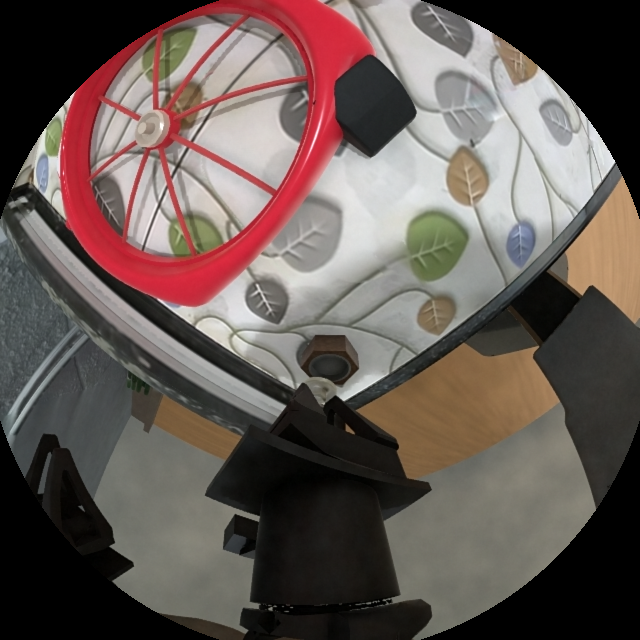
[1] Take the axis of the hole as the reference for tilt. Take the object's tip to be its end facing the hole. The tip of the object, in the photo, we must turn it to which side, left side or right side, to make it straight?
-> left
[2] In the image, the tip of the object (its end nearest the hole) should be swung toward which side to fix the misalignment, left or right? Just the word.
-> left
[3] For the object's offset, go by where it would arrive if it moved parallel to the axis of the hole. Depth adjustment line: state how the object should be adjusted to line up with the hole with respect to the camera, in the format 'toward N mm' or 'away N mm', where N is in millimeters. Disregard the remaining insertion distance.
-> toward 11.8 mm
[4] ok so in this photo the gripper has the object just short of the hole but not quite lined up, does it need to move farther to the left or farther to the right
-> farther to the right
